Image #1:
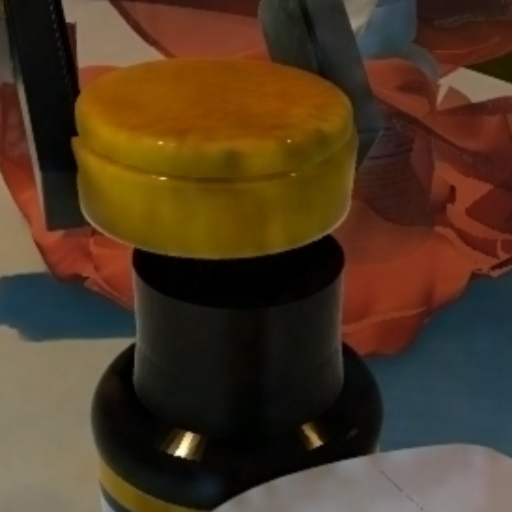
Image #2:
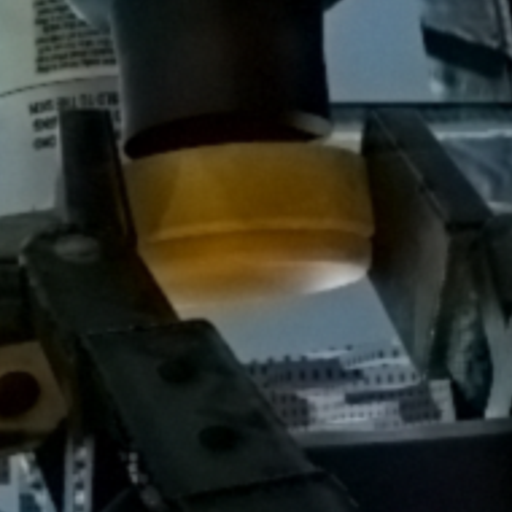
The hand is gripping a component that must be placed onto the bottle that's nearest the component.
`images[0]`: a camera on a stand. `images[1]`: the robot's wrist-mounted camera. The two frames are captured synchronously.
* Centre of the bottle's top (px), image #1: (239, 253)
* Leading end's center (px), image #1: (217, 194)
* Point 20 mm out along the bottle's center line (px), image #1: (238, 125)
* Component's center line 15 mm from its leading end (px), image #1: (216, 97)
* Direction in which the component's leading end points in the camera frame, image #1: [-0.06, 0.85, 0.52]
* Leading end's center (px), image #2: (228, 180)
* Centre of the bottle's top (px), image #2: (228, 142)
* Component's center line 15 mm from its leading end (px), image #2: (235, 284)
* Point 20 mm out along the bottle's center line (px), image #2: (238, 275)
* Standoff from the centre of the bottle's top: 7.2 mm
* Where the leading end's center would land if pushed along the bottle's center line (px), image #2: (224, 131)
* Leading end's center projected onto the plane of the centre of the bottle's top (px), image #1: (218, 237)

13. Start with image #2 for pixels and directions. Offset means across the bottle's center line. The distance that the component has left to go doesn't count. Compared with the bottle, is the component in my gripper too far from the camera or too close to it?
It's too close to the camera.

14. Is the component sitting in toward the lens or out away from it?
in

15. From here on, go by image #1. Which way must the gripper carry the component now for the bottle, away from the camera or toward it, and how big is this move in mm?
Toward the camera, 5.3 mm.
